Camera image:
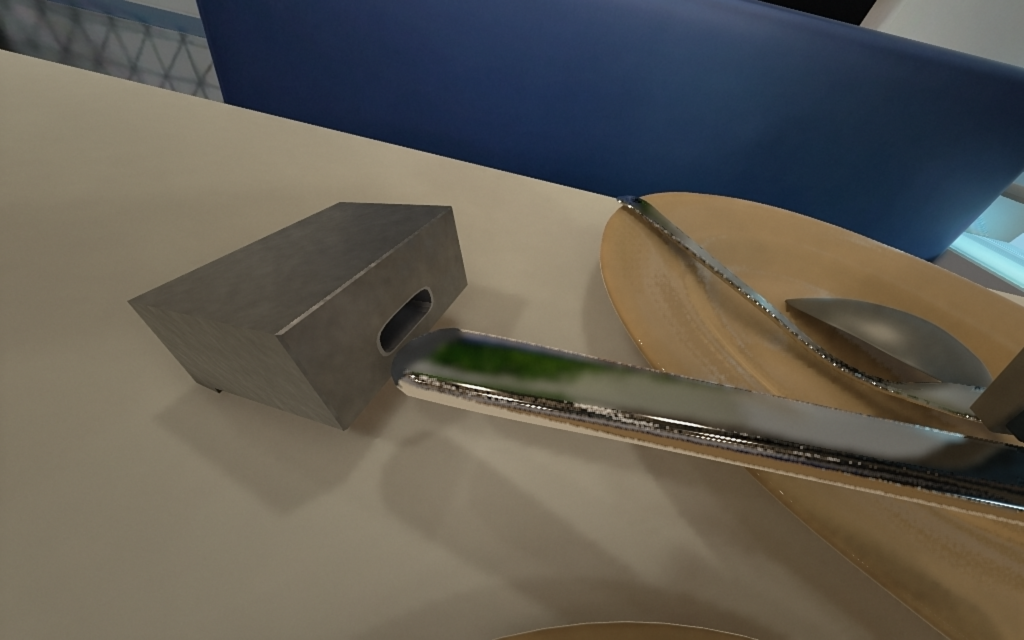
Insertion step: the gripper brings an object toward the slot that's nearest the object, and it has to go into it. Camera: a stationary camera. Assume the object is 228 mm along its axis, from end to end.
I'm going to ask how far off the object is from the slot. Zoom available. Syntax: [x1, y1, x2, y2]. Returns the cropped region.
[200, 0, 810, 610]
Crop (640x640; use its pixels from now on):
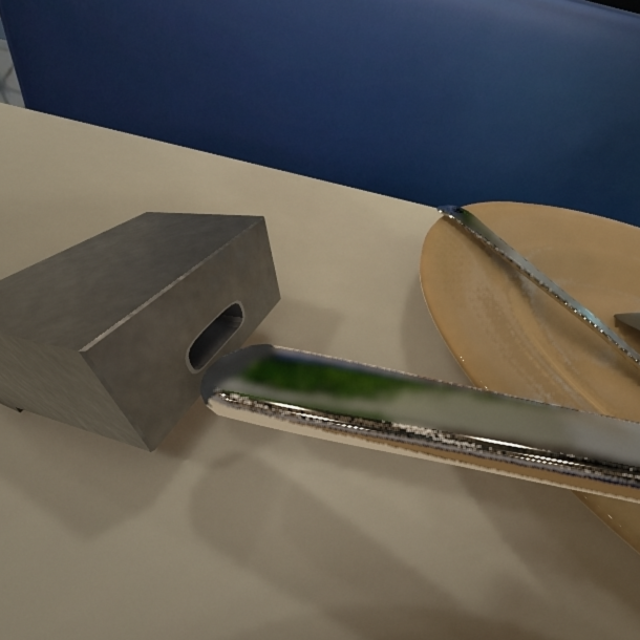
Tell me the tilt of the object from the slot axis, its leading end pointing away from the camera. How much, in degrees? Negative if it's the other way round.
1
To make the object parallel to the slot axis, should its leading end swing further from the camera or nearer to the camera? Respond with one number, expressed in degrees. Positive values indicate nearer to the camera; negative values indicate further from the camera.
1
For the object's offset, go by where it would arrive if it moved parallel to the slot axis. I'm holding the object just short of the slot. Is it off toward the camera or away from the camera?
It's off toward the camera.
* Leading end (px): (215, 369)
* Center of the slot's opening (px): (218, 333)
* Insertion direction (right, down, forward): [-0.94, -0.14, 0.32]
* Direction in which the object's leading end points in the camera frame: [-0.93, -0.15, 0.33]
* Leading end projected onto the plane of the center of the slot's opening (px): (183, 362)
